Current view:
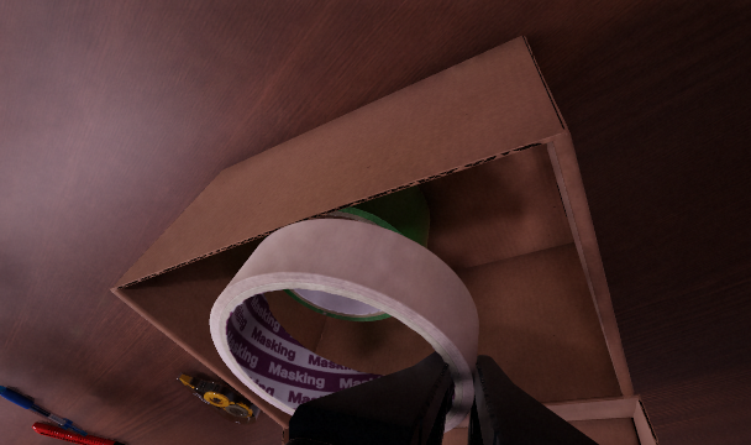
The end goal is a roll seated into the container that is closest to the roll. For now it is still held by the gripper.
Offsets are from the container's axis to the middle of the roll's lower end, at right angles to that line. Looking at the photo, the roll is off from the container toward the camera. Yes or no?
Yes
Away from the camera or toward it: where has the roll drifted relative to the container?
Toward it
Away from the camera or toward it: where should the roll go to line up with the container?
Away from it
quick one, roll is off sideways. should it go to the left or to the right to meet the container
to the right
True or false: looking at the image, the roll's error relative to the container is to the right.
False
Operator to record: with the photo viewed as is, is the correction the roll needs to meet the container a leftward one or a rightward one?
Rightward
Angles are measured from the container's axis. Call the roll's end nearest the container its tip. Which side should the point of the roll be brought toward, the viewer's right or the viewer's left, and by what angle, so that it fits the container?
The viewer's left, 5°
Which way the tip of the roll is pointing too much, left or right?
It points too much to the right.
